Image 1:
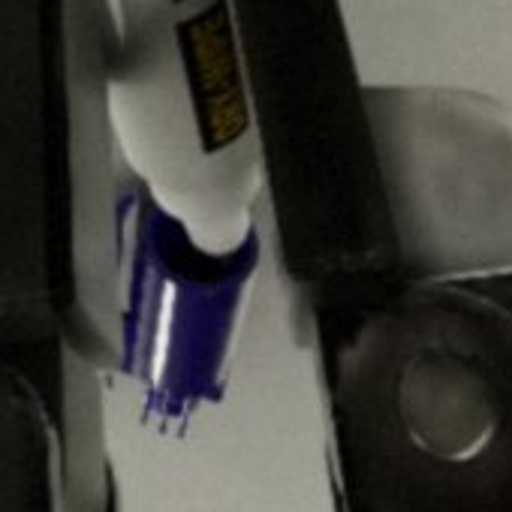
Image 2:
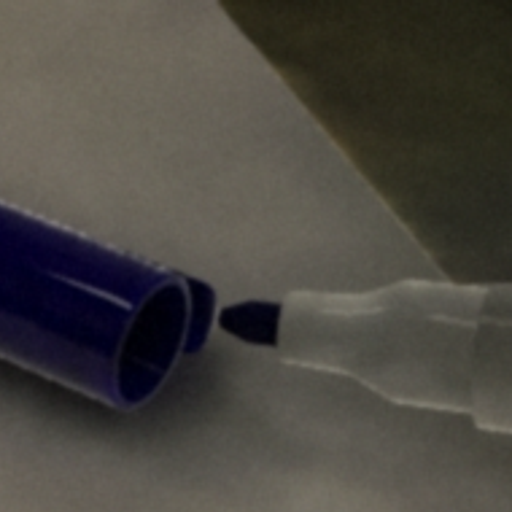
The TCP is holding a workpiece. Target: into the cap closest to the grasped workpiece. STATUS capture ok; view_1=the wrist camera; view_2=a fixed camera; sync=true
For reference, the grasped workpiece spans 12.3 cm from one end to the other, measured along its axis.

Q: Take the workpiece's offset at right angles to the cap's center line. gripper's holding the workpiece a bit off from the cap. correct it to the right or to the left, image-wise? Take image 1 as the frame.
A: to the left

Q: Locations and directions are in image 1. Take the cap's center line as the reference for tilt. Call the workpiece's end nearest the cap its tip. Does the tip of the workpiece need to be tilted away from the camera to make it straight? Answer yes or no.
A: no

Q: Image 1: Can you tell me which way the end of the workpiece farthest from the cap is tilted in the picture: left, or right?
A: Left

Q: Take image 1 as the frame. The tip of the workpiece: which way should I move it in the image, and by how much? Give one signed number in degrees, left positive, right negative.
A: 12°

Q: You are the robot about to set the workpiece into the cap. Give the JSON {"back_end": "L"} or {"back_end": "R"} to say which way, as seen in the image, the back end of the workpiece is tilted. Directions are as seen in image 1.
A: {"back_end": "L"}

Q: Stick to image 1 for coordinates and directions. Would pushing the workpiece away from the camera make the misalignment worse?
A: No

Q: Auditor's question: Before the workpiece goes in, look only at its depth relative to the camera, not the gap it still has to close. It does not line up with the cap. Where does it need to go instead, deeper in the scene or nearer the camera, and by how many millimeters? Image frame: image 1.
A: Deeper in the scene, 7.3 mm

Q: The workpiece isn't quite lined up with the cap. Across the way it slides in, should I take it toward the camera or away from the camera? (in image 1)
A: away
